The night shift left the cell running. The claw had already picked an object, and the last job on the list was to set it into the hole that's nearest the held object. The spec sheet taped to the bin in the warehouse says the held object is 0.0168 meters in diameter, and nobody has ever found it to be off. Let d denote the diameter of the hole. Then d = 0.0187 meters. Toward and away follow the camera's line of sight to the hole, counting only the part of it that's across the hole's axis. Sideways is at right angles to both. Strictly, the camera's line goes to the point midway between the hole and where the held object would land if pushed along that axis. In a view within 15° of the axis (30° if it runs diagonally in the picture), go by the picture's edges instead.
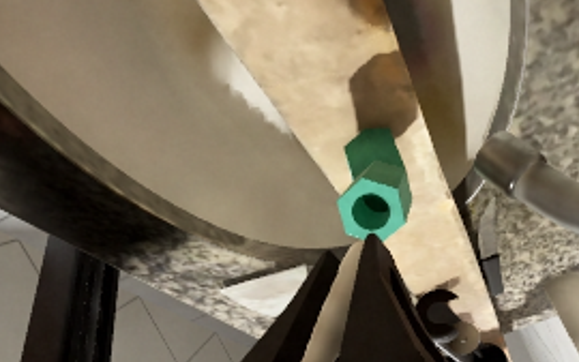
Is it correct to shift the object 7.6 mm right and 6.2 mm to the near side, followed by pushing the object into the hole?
Not yet. That move goes the wrong way. Move the object 7.6 mm left and 6.2 mm to the near side. Then slide it straight in.
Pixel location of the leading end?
(367, 259)
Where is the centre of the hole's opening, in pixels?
(370, 212)
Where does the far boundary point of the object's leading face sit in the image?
(359, 275)
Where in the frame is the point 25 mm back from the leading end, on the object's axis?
(353, 286)
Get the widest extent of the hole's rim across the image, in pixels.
39
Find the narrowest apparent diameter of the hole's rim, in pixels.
36
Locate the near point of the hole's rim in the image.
(378, 195)
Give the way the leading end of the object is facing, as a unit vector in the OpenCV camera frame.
[0.23, -0.34, 0.91]
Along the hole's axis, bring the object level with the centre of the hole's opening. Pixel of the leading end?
(379, 229)
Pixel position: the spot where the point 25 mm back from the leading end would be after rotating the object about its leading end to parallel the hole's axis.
(355, 287)
